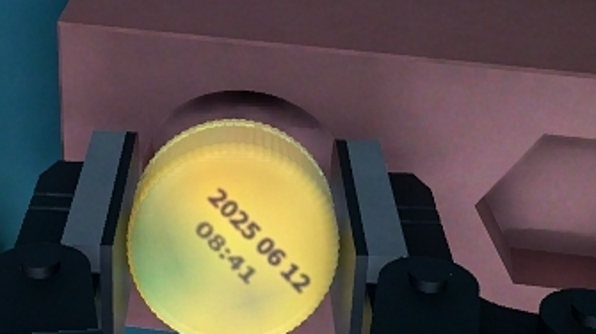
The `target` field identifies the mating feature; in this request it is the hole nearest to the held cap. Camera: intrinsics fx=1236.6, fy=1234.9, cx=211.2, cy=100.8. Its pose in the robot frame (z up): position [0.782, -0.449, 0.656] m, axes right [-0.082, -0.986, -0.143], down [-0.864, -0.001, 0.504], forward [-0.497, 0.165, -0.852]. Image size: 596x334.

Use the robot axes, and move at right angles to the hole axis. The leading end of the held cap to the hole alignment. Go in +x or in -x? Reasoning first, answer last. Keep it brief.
Move right ≈ 0.5 mm, along [-0.24, -0.97, 0.00]
Move away from the camera ≈ 4.2 mm, along [-0.97, 0.24, 0.00]
x: 0.5 × -0.24 + 4.2 × -0.97 = -4.2 mm
So: -x
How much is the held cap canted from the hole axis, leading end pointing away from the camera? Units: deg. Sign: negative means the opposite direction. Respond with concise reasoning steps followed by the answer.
If it were straight, the held cap would be seen about 37° from end-on
It's seen about 16° from end-on
Its rear end leans 37 - 16 = 21° toward the camera, so its leading end points away from the camera
So: 21
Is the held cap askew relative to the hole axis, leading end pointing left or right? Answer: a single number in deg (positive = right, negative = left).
-3
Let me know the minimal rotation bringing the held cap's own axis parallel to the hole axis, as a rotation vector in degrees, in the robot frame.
[-9, -20, 0]
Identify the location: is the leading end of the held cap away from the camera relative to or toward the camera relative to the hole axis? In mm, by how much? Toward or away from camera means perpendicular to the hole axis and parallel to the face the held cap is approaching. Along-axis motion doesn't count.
toward, 4.2 mm
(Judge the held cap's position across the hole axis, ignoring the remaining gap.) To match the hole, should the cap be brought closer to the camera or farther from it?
Farther
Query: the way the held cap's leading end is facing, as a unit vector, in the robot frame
[-0.34, 0.15, -0.93]
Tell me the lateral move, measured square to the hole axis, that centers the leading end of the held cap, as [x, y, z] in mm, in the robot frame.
[-4.2, 0.5, 0.0]
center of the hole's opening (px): (244, 180)
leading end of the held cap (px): (232, 216)
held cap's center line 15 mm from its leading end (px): (232, 245)
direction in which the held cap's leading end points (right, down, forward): [0.02, -0.18, 0.98]
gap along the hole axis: 16.3 mm
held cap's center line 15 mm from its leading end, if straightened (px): (219, 278)
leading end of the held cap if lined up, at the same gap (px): (231, 239)
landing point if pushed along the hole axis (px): (245, 159)
